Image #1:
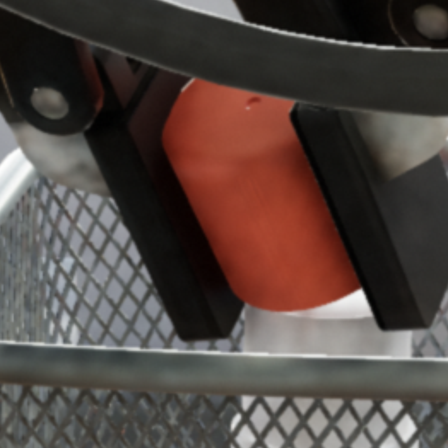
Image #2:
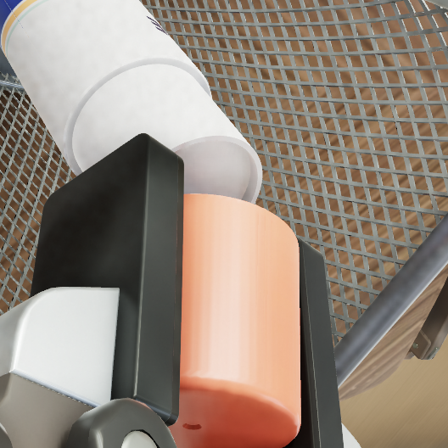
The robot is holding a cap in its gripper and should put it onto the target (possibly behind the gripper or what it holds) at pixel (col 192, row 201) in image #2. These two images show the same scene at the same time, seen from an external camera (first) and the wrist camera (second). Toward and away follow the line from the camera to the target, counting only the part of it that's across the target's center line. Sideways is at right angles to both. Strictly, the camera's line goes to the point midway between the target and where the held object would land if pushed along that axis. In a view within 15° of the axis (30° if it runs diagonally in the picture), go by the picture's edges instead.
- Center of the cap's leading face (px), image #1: (319, 244)
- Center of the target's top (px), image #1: (328, 293)
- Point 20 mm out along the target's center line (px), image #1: (332, 152)
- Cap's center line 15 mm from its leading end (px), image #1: (281, 163)
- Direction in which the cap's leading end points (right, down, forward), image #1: [0.32, 0.74, 0.58]
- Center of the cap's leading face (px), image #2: (201, 248)
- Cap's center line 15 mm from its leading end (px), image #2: (196, 346)
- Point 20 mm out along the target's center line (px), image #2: (260, 297)
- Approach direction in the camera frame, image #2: [-0.40, -0.63, 0.67]
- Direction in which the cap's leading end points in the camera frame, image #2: [0.09, -0.83, 0.56]
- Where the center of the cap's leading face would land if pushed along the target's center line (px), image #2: (178, 214)
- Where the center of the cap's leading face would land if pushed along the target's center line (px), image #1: (318, 298)

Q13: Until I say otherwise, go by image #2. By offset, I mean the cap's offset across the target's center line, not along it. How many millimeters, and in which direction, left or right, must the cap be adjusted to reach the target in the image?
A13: 3 mm, right

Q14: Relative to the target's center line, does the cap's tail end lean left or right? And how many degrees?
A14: 31° left

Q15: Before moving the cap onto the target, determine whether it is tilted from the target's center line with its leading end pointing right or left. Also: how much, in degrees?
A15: 31° right
